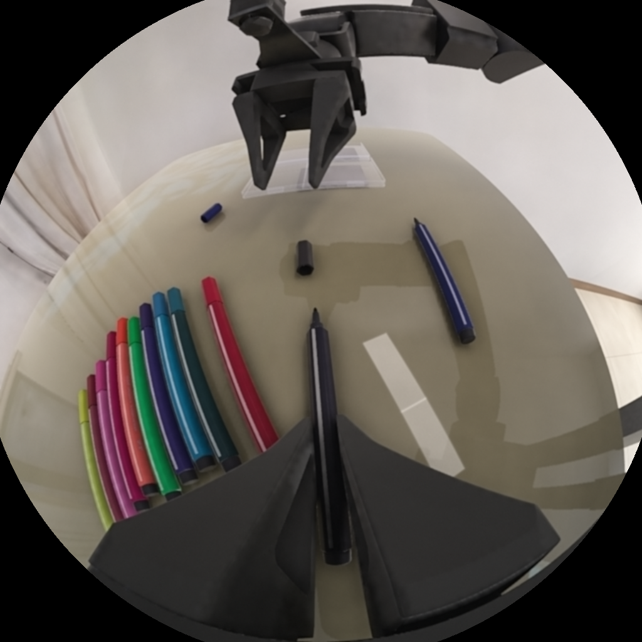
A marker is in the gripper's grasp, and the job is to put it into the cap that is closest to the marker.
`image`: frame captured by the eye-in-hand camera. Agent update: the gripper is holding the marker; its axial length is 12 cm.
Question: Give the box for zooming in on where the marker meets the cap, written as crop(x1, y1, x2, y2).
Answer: crop(220, 240, 380, 400)
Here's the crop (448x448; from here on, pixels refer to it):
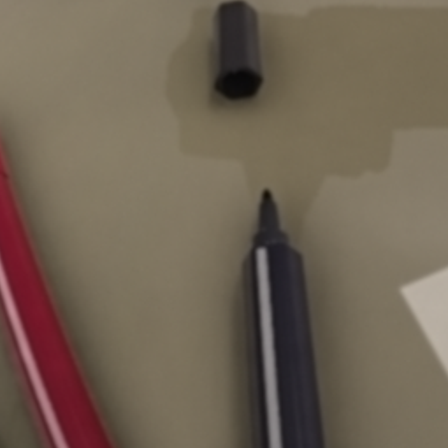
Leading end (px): [266, 188]
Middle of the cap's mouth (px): [238, 84]
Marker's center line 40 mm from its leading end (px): [281, 370]
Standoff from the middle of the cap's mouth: 31.0 mm
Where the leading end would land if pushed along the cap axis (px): [257, 81]
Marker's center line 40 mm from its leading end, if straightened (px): [283, 381]
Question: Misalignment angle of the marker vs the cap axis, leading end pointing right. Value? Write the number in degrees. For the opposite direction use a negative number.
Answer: 0
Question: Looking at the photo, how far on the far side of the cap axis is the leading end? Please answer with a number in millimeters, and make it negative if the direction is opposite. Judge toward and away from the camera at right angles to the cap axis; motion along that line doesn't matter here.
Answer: -0.5
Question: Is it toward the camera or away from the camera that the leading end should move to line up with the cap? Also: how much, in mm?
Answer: Away, 0.5 mm
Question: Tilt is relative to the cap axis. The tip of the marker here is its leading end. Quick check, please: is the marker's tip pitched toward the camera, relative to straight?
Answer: No
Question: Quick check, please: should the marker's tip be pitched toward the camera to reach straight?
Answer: Yes
